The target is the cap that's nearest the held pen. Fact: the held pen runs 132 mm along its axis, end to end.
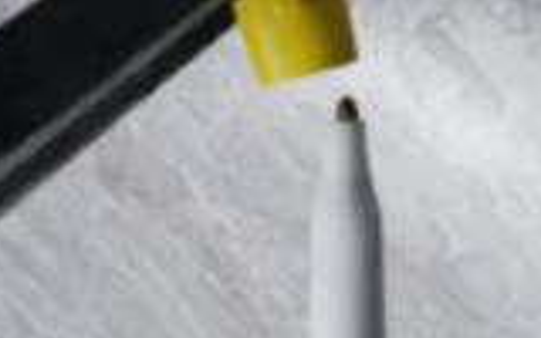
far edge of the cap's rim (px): (310, 72)
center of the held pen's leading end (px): (346, 95)
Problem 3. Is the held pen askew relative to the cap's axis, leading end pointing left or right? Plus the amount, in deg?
right, 14.9°
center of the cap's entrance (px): (309, 74)
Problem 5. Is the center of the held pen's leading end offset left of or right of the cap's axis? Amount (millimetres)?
right, 3 mm
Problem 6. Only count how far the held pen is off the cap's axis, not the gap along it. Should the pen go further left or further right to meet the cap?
left
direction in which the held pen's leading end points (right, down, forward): [0.00, -1.00, 0.03]
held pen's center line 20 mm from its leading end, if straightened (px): (392, 265)
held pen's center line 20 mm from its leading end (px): (347, 274)
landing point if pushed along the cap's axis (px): (338, 64)
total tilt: 15.5°
